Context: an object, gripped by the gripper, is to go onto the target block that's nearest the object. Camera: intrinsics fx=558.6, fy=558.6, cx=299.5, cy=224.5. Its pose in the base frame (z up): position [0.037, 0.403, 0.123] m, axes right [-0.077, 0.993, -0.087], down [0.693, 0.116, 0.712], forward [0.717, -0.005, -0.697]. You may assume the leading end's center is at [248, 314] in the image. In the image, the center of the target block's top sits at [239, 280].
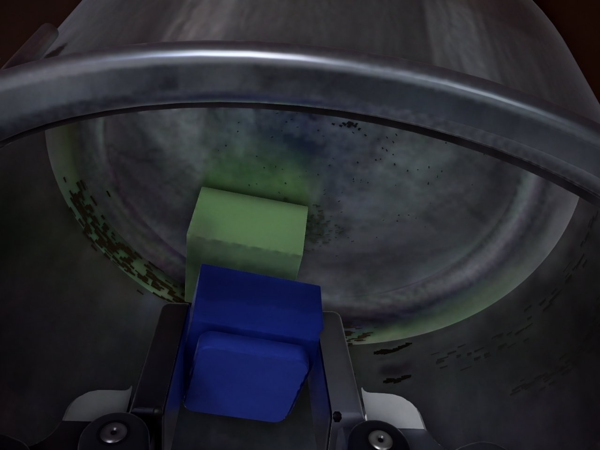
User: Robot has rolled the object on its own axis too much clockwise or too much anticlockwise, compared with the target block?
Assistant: clockwise
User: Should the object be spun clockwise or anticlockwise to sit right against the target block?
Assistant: anticlockwise
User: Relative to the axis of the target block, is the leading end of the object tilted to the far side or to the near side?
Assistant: far side
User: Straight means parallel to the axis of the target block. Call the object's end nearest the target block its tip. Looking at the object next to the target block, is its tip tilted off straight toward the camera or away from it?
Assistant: Its tip is tilted off away from the camera.
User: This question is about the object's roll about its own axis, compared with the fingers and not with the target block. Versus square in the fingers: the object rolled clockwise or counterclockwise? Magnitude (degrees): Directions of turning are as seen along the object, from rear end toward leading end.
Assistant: 10° clockwise
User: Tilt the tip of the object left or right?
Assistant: Right
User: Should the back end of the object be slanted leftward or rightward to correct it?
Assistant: It should be slanted leftward.
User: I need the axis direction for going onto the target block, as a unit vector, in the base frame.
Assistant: [0.00, 0.00, -1.00]
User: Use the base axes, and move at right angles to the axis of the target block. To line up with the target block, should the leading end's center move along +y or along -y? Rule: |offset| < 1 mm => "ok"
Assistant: -y
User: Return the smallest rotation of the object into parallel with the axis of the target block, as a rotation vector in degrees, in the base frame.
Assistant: [6, 7, 0]
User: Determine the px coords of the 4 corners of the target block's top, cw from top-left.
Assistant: [186, 233], [303, 254], [285, 320], [183, 303]
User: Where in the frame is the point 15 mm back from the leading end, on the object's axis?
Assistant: [246, 358]
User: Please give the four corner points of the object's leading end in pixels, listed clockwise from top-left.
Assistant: [201, 262], [321, 285], [289, 358], [182, 341]
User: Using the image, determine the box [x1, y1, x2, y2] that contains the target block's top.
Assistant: [183, 233, 303, 320]
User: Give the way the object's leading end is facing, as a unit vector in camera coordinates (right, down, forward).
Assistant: [-0.02, -0.63, 0.78]
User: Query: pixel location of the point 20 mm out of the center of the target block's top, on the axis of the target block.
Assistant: [227, 340]
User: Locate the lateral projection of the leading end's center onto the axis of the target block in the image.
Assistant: [233, 312]
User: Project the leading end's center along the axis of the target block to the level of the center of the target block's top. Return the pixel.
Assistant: [254, 282]
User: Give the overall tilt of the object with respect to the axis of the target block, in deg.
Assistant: 9
